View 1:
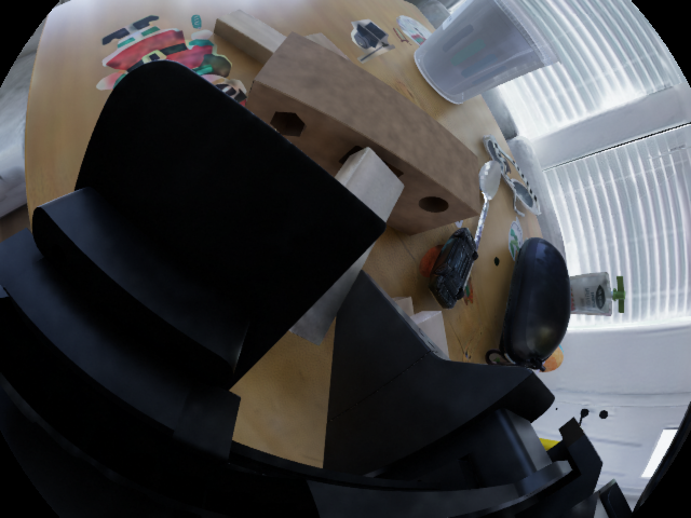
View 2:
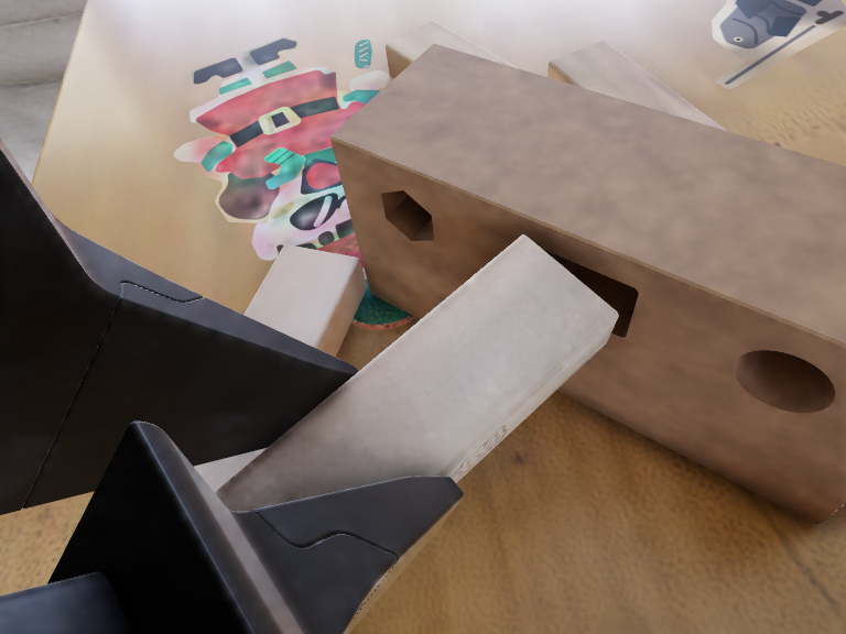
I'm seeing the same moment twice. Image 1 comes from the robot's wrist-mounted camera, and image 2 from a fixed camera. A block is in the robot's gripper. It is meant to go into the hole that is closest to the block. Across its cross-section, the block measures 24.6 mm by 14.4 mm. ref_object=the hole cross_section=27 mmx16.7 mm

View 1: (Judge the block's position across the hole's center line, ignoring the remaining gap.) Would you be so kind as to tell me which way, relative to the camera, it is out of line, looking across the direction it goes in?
Toward the camera
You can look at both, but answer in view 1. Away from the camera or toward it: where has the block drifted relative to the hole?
Toward it
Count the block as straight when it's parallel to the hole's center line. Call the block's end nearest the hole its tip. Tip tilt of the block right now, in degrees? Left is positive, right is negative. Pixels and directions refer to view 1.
-16°
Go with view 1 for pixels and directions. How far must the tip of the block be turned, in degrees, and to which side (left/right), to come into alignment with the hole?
16 degrees, left
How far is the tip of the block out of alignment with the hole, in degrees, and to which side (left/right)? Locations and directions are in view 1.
16 degrees, right
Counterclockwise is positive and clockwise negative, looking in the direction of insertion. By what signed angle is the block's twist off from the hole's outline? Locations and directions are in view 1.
-8°
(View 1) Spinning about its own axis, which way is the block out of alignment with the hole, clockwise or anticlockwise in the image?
It's out clockwise.
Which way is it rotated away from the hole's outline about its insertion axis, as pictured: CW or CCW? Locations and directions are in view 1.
CW
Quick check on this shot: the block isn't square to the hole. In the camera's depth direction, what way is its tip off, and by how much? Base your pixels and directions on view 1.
Away from the camera, 2°
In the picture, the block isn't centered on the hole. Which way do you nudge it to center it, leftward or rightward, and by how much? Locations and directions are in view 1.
Leftward, 3 mm
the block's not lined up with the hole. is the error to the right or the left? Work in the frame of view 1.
to the right
